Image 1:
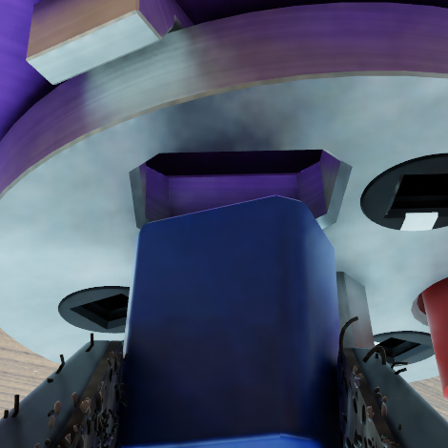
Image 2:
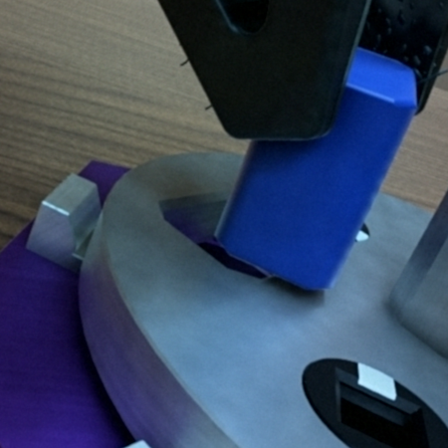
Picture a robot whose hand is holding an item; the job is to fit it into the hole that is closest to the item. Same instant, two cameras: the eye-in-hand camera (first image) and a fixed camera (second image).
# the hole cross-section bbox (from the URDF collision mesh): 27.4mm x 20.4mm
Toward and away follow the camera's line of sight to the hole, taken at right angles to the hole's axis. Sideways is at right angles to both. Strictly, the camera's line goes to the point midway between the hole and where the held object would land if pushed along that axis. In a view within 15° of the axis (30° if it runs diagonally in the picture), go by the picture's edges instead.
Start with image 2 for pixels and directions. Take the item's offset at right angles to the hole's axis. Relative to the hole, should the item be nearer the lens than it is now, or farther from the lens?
Farther
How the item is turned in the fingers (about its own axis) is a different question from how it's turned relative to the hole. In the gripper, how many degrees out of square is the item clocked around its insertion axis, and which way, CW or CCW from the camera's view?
24.2° CCW
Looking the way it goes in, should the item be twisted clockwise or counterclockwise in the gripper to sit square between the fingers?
It should be twisted clockwise in the gripper.
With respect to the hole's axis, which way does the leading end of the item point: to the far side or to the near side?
Far side
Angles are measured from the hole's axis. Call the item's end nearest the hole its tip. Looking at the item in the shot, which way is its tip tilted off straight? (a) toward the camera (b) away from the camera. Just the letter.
b
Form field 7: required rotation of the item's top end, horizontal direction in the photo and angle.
Right, 2.3°
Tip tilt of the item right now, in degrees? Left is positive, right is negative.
-2.3°
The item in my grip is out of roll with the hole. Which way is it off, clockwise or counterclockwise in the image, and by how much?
Counterclockwise, by 25.2°.
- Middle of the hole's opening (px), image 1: [238, 198]
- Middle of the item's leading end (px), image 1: [235, 237]
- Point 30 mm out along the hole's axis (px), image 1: [253, 412]
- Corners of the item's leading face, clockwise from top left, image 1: [125, 223], [297, 185], [339, 252], [184, 280]
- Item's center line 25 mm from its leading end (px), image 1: [231, 408]
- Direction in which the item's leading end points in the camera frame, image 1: [0.04, -0.82, 0.58]
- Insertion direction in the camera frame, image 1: [-0.04, -0.82, 0.56]
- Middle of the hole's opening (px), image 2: [243, 229]
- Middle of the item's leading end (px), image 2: [279, 239]
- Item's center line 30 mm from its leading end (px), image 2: [349, 74]
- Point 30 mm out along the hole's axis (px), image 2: [316, 72]
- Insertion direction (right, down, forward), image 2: [-0.31, 0.89, 0.33]
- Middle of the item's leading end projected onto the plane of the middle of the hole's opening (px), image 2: [273, 252]
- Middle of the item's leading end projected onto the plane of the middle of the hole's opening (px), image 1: [234, 223]
